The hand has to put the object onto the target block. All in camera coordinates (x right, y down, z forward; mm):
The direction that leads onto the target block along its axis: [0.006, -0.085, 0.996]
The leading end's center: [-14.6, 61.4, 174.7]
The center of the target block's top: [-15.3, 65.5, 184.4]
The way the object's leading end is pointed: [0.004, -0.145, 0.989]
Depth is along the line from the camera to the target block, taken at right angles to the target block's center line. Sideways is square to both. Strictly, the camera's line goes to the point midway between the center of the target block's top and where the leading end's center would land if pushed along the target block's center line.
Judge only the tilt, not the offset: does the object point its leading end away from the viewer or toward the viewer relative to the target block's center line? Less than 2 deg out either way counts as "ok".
Toward

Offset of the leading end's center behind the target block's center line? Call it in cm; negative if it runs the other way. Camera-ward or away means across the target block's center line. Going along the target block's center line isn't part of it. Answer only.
-0.50

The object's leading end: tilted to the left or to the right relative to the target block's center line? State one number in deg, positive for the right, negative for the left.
-1
